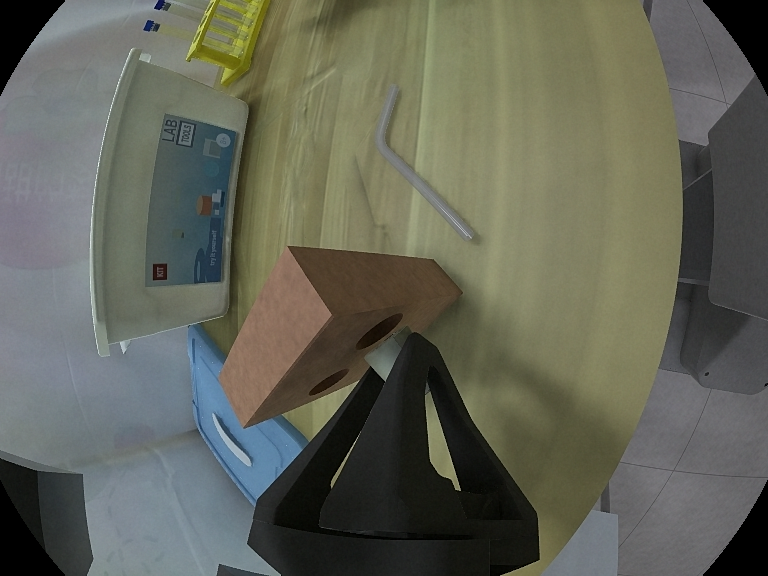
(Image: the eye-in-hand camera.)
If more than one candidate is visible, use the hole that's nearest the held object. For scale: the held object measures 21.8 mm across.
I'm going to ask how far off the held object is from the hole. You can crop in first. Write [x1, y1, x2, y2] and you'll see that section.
[320, 280, 420, 380]
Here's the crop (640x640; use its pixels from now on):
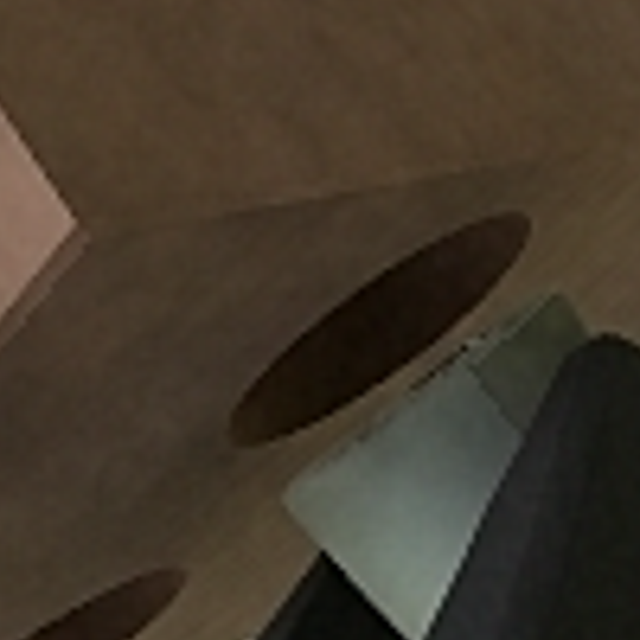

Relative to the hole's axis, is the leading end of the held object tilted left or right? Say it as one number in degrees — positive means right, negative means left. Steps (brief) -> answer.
Leading end at [415, 387]
10 mm back along its center line: [513, 513]
If it were straight, that would be at [511, 514]
The difference has a component of 2.6 px right
At about 16.24 px/mm, that's 2.6 / 16.24 = 0.2 mm
Its back end leans asin(0.2 / 10) = 1° that way, so its leading end points left
=> -1

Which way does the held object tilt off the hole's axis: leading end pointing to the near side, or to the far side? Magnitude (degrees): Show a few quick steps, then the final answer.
If it were straight, the held object would be seen about 78° from end-on
It's seen about 92° from end-on
Its back end leans 92 - 78 = 14° to the far side, so its leading end points to the near side
=> near side, 14°

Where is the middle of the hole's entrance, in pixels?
[381, 333]

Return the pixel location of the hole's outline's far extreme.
[406, 366]

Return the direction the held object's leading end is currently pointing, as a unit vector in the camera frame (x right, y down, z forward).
[-0.61, -0.78, 0.10]

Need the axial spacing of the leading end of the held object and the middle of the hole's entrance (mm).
4.6 mm

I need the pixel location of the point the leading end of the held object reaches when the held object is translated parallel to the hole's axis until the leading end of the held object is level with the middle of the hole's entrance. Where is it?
[372, 330]

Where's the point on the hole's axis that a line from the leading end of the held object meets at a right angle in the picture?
[424, 389]
